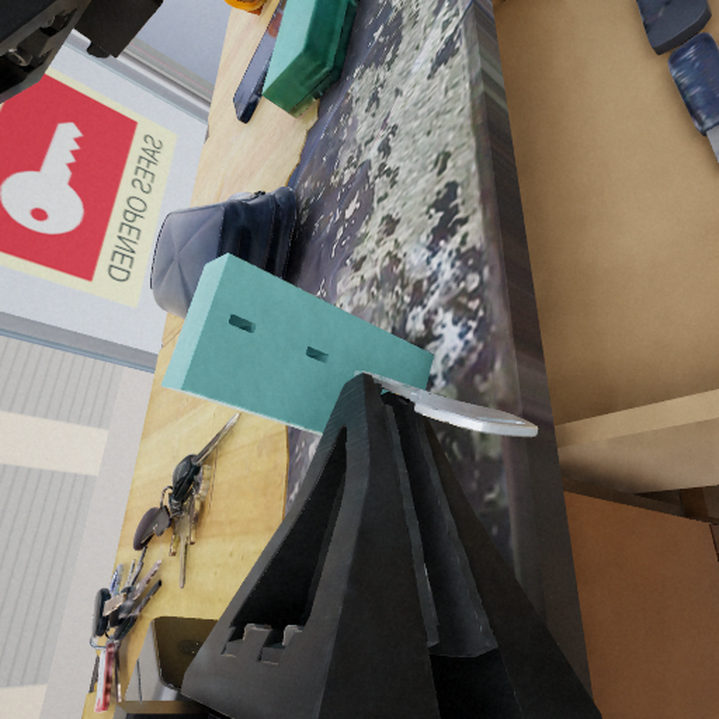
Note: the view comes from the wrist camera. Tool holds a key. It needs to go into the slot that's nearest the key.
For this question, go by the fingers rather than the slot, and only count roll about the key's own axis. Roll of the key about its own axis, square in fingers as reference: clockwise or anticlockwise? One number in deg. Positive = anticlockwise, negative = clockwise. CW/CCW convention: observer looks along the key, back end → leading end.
10
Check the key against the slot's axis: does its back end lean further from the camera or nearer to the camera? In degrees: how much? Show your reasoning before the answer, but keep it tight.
Leading end at (357, 372)
50 mm back along its center line: (471, 415)
If it were straight, that would be at (492, 376)
The difference has a component of 17.2 px nearer to the camera
At about 3.14 px/mm, that's 17.2 / 3.14 = 5.5 mm
Its back end leans asin(5.5 / 50) = 6° that way, so its leading end points further from the camera
Answer: nearer, 6°
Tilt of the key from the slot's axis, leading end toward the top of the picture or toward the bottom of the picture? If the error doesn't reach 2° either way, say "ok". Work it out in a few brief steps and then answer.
Leading end at (357, 372)
50 mm back along its center line: (471, 415)
If it were straight, that would be at (492, 376)
The difference has a component of 38.0 px toward the bottom of the picture
At about 4.69 px/mm, that's 38.0 / 4.69 = 8.1 mm
Its back end leans asin(8.1 / 50) = 9° that way, so its leading end points toward the top of the picture
Answer: up
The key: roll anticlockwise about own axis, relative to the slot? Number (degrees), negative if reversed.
12
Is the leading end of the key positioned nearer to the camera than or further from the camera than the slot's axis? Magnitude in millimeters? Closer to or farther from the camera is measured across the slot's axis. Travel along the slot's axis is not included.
nearer, 0.5 mm
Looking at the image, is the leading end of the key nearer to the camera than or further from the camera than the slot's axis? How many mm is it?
nearer, 0.5 mm
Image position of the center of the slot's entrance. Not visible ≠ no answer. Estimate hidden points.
(317, 355)
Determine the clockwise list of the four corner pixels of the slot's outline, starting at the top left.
(308, 346), (328, 354), (326, 363), (305, 355)
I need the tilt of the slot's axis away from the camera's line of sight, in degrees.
31°
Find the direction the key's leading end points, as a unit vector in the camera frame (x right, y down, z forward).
[-0.48, -0.15, 0.86]
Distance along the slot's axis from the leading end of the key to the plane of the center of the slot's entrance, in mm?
24.4 mm
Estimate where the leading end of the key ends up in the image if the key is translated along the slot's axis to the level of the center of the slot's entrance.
(316, 371)
